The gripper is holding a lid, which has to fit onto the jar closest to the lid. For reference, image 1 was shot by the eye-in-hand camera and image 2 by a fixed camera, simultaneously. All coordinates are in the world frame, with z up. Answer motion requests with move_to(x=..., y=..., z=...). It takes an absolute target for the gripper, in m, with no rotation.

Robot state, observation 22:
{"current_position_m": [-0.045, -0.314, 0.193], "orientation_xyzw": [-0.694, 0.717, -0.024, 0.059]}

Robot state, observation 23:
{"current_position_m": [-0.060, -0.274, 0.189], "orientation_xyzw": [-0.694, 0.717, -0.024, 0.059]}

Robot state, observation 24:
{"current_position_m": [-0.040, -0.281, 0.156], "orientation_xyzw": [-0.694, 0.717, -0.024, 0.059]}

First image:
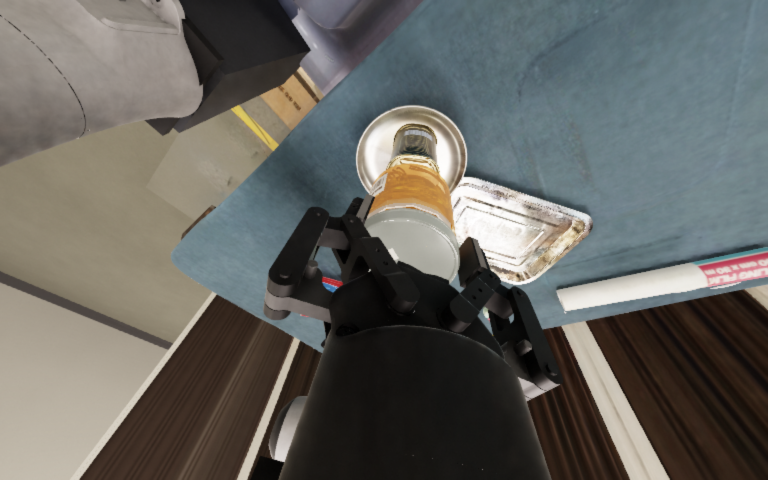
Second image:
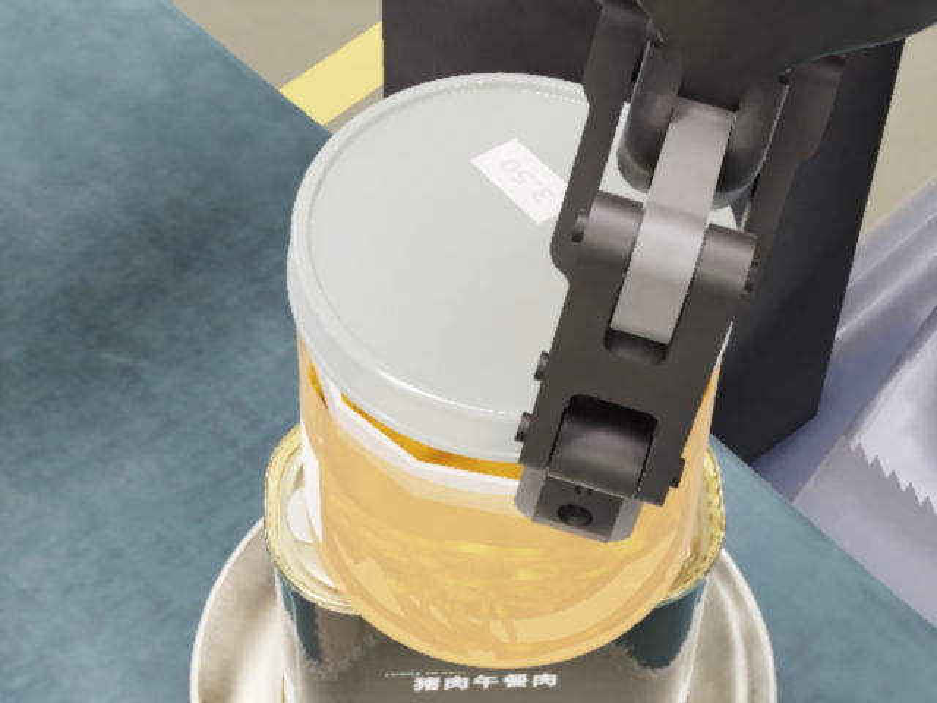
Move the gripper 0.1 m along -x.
move_to(x=-0.140, y=-0.281, z=0.156)
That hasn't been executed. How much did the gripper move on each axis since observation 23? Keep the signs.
[0.020, -0.007, -0.033]
